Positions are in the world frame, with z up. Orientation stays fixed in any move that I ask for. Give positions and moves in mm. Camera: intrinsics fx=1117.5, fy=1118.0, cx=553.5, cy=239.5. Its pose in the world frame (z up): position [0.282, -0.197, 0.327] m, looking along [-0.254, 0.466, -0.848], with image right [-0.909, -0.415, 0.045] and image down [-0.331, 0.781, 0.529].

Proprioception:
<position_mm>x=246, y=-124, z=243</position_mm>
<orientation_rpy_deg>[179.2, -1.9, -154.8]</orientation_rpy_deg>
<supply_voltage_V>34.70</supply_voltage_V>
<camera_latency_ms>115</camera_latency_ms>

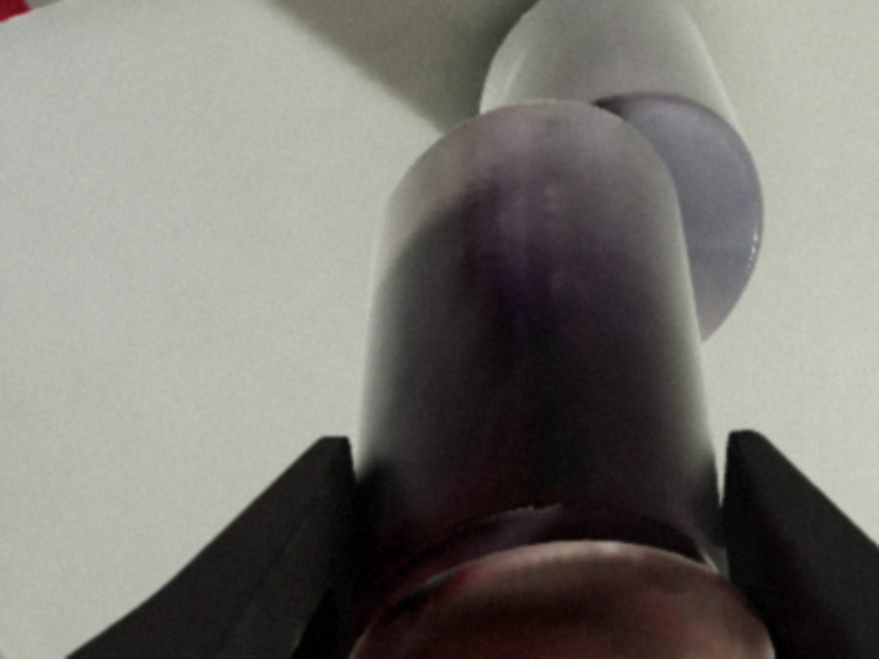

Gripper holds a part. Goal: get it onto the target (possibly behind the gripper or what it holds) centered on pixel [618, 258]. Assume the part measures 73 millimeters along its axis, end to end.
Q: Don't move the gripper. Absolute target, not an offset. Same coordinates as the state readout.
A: x=246, y=-124, z=243
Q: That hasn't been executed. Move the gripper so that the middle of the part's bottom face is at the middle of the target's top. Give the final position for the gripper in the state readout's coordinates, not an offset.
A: x=233, y=-127, z=239
